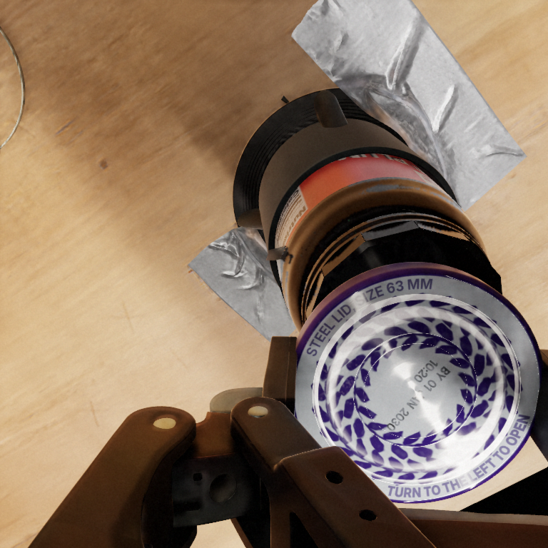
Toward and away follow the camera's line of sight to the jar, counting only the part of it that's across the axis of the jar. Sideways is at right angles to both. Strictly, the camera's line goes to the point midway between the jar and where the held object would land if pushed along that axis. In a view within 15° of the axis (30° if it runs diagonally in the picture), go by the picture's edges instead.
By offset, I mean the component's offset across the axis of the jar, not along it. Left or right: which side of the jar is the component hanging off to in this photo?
left
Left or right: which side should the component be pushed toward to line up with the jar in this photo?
right
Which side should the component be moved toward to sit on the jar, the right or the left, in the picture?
right
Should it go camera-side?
Yes.
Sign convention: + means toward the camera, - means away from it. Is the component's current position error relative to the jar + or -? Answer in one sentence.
The error is -.
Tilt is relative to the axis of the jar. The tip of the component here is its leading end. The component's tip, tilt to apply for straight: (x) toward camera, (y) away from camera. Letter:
x
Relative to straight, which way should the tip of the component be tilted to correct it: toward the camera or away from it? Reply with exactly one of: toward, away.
toward
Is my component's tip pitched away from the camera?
Yes.
